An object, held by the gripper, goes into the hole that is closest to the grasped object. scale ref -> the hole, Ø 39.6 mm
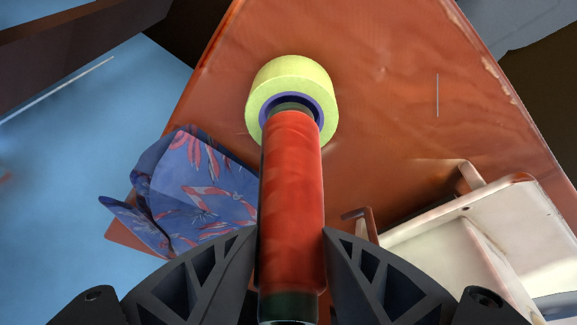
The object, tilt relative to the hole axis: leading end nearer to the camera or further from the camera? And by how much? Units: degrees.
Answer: 7° nearer

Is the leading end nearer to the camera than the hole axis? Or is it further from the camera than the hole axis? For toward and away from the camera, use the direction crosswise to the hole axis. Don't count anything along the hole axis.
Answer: Nearer

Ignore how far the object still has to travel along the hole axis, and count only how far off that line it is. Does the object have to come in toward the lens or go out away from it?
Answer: out

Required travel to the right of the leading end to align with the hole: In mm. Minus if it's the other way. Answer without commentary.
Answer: 0

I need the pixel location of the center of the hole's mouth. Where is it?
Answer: (291,121)

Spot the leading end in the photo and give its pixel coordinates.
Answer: (290,121)

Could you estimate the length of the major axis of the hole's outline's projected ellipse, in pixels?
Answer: 58

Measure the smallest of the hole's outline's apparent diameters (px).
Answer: 48

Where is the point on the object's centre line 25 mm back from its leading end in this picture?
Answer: (290,148)

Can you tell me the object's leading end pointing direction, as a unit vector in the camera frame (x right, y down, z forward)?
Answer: [0.02, -0.76, 0.65]

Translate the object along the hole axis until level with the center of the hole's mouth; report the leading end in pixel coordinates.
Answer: (290,118)

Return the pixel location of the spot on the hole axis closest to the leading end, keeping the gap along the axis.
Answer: (291,124)

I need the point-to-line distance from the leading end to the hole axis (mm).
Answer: 2
